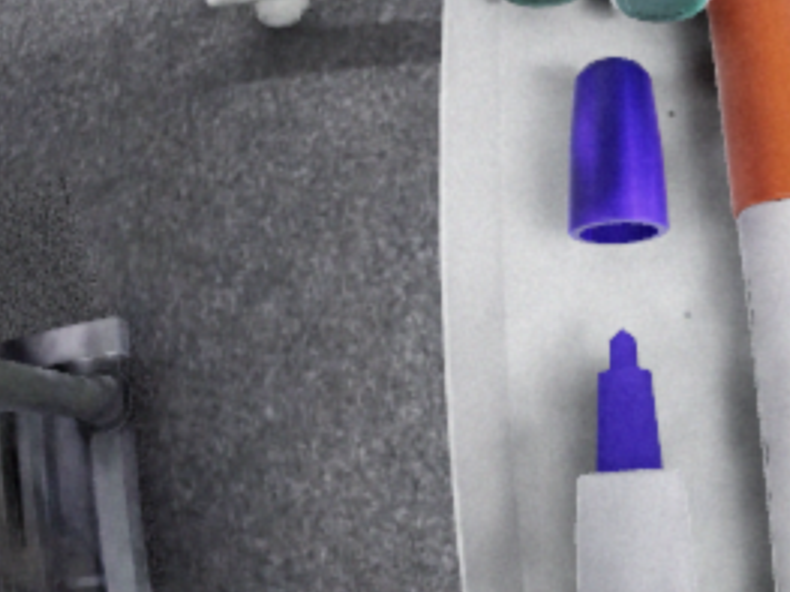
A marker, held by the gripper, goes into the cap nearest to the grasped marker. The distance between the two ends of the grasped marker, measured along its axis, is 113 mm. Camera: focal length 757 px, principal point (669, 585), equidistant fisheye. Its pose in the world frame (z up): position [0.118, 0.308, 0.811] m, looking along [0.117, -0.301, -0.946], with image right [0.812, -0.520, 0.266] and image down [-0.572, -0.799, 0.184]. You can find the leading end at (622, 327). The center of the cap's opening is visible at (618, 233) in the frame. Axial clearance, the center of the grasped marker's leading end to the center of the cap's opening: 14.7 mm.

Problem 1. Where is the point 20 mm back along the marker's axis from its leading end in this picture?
(629, 459)
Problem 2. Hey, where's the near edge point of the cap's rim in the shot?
(618, 222)
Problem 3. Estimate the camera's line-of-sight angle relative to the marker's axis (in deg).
76
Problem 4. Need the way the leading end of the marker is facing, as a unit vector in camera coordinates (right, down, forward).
[-0.06, -0.99, -0.10]
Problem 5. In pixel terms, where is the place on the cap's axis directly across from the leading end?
(623, 327)
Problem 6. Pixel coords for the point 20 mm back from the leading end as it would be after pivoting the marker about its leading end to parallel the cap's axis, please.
(629, 459)
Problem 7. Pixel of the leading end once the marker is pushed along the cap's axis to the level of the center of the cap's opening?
(617, 233)
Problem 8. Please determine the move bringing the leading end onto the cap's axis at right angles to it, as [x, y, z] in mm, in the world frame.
[0.1, -0.1, 0.3]
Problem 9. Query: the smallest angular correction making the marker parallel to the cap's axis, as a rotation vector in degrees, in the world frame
[5, -3, 1]
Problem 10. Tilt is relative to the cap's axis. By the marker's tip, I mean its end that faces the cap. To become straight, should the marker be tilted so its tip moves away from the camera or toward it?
It should be tilted so its tip moves toward the camera.
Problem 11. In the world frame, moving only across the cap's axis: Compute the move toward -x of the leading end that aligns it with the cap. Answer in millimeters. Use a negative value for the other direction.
-0.1
